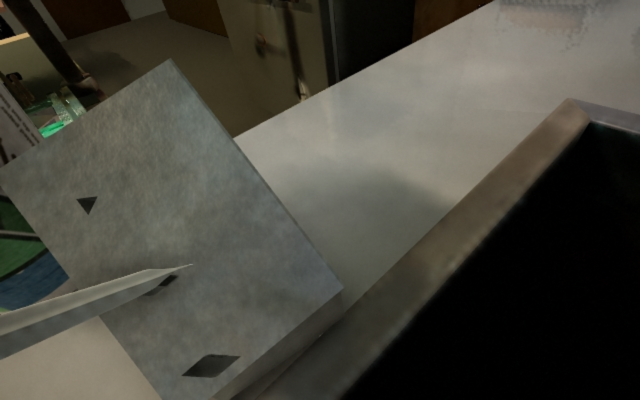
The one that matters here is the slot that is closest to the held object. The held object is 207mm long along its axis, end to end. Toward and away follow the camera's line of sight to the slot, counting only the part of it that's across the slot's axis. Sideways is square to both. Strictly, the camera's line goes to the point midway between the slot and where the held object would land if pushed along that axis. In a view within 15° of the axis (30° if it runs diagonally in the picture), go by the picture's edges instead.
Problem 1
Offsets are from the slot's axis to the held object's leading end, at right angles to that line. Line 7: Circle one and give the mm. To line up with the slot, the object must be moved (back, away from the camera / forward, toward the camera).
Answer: Back, away from the camera, 7.1 mm
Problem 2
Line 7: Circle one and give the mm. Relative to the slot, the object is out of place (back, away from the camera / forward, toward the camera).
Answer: Forward, toward the camera, 7.1 mm
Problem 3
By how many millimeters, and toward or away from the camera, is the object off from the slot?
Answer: 7.1 mm toward the camera.
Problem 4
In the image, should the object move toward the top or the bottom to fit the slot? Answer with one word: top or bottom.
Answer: bottom
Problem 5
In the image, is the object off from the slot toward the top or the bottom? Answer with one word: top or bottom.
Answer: top
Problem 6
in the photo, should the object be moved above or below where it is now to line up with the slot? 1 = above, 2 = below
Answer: 2
